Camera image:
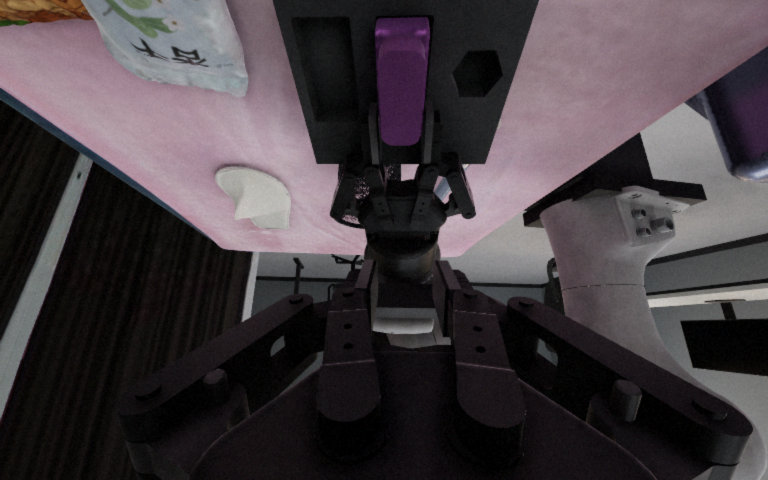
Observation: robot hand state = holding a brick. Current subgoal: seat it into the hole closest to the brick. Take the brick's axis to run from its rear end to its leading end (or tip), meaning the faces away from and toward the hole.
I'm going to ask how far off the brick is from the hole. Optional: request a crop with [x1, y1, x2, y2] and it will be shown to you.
[270, 0, 490, 220]
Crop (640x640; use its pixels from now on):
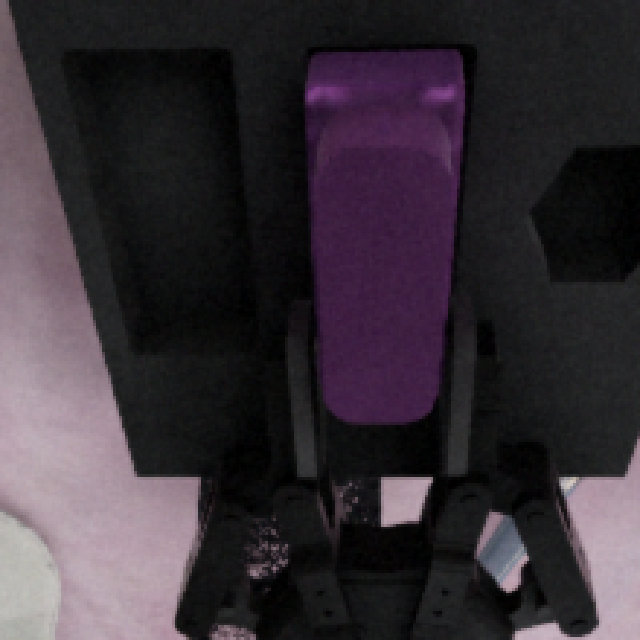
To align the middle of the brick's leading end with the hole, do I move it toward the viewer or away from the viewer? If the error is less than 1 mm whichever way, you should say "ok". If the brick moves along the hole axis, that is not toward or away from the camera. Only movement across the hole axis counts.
away
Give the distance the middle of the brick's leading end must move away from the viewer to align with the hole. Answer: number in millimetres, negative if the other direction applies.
1.5
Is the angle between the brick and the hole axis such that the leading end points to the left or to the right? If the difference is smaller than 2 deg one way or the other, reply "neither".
neither
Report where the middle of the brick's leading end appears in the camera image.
(383, 217)
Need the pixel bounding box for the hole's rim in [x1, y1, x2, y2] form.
[302, 43, 478, 353]
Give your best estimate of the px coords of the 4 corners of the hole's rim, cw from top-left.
(302, 46), (478, 43), (448, 353), (316, 353)
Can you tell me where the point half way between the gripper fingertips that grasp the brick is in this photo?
(381, 343)
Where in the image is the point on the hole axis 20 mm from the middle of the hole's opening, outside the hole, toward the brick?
(386, 267)
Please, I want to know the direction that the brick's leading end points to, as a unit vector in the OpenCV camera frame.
[0.04, -0.81, 0.59]
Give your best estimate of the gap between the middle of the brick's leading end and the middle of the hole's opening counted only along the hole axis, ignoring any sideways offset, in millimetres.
1.5 mm
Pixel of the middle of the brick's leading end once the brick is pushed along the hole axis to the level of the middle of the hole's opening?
(383, 214)
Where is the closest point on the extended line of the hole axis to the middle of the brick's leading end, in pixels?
(385, 224)
